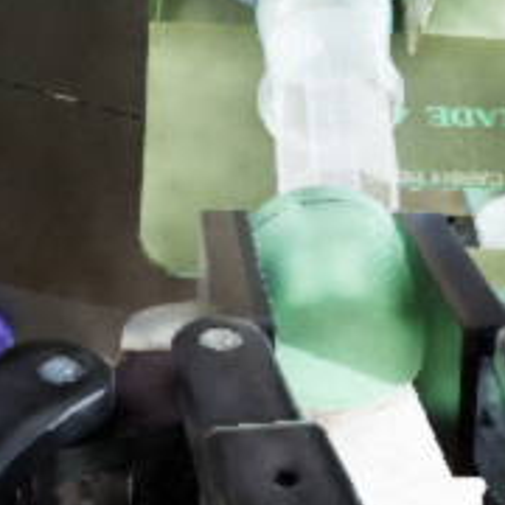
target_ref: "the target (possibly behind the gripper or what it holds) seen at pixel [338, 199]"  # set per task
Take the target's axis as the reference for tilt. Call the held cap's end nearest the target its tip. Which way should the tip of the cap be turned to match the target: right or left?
Right

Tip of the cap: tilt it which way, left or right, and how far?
5.6° to the right

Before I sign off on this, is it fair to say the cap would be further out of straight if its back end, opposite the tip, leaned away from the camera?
No

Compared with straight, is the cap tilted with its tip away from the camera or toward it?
It's tilted with its tip away from the camera.

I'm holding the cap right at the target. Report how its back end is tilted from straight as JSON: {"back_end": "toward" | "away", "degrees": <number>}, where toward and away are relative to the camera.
{"back_end": "toward", "degrees": 13.2}

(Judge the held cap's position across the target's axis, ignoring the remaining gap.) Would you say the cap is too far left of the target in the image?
Yes

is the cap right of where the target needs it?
no
